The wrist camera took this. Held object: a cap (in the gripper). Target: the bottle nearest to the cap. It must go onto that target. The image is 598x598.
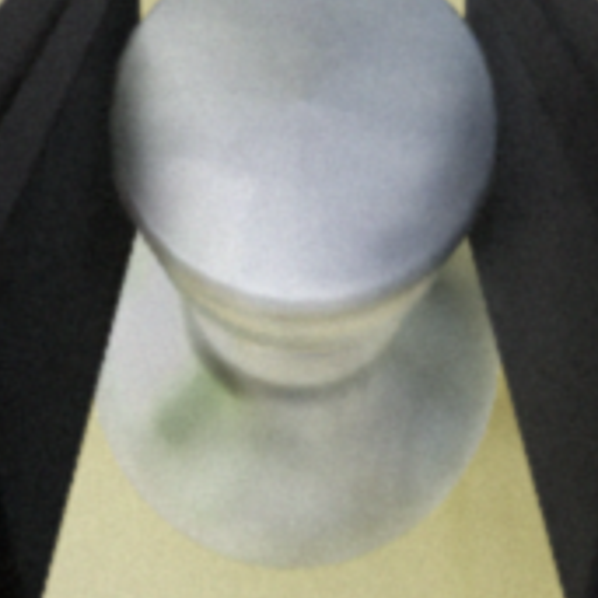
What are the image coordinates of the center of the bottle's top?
x=302, y=208

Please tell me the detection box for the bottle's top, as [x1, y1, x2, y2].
[164, 85, 437, 355]

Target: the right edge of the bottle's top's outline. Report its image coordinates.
x=439, y=217

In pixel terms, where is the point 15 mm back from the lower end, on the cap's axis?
x=303, y=135

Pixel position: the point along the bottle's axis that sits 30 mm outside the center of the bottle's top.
x=311, y=74

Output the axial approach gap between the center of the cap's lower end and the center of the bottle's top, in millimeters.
4.5

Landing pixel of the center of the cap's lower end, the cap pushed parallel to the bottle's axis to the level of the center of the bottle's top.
x=300, y=205

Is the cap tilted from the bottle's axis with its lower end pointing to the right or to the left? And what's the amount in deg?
0 degrees

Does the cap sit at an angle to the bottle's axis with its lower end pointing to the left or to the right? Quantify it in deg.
0 degrees

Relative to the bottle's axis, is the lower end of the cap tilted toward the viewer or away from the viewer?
away

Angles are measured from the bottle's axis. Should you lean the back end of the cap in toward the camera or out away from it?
away
